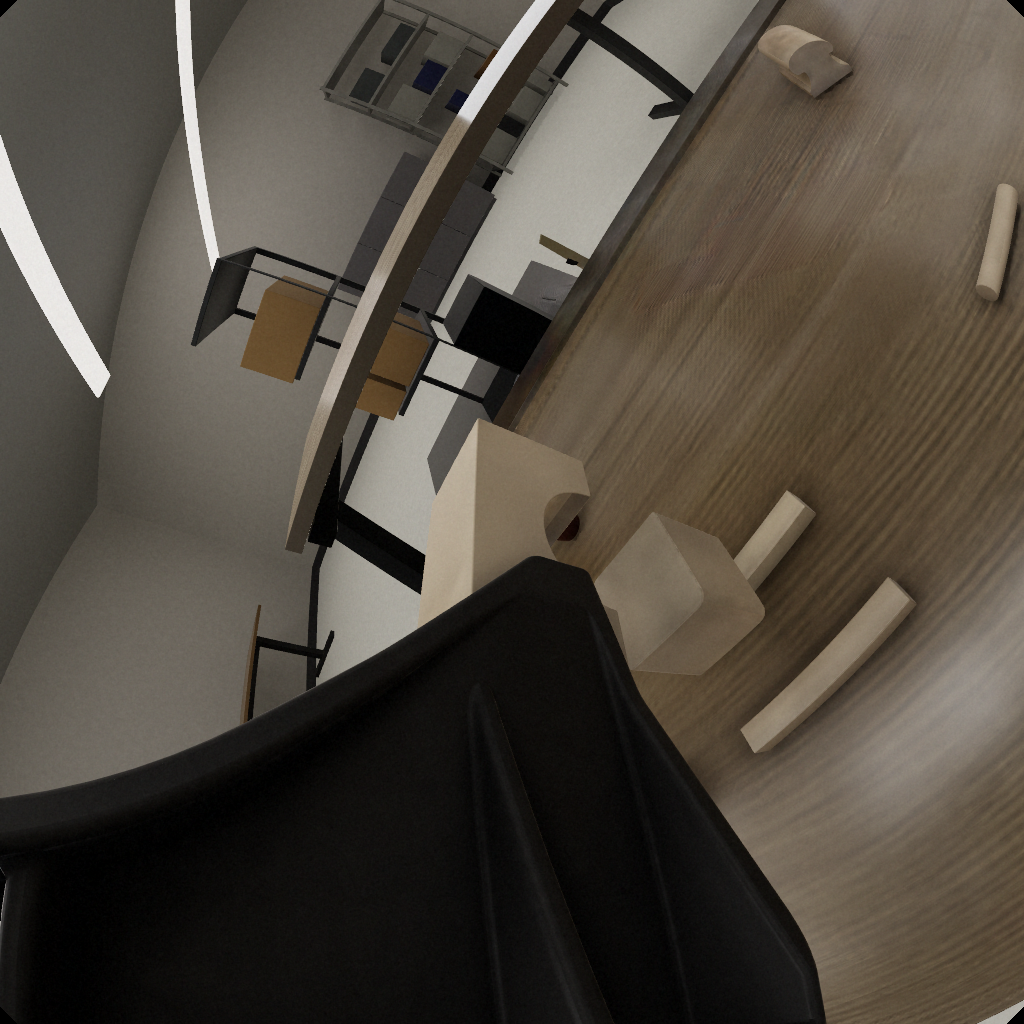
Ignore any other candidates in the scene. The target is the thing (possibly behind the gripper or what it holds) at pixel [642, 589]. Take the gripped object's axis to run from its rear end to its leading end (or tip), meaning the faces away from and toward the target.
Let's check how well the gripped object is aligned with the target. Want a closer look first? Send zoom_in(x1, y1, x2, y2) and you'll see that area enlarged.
zoom_in(340, 420, 780, 860)
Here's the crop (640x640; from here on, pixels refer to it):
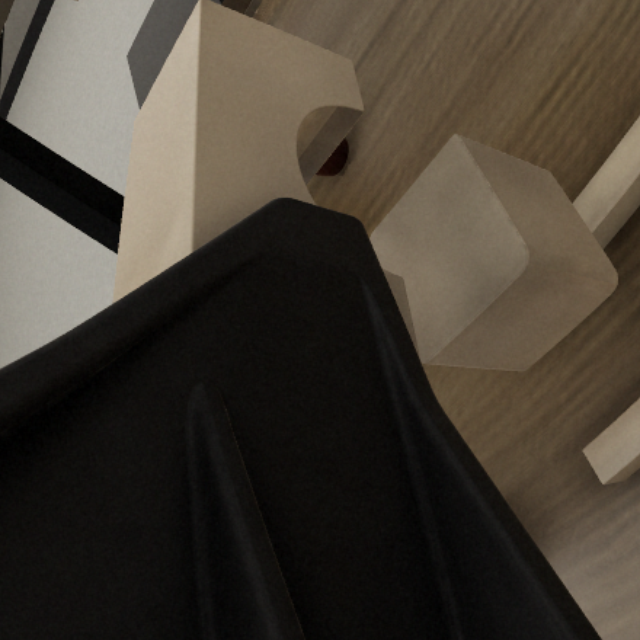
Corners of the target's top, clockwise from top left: (455,130), (535,260), (420,367), (364,236)
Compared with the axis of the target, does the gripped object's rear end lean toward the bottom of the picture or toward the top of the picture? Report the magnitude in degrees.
Up, 4°
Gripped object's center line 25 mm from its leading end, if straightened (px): (184,214)
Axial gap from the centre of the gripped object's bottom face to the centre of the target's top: 23 mm
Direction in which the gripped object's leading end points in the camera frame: [0.89, 0.32, 0.33]
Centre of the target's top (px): (440,247)
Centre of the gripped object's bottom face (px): (330,248)
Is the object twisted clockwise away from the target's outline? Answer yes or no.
Yes
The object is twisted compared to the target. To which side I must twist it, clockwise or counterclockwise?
Counterclockwise
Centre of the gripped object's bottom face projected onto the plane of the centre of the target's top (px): (433,271)
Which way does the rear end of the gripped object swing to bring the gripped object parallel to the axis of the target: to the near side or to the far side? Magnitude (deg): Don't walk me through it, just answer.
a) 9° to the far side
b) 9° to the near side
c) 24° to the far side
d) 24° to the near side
b
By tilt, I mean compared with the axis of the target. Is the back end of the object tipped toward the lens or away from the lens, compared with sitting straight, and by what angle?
Away from the lens, 9°
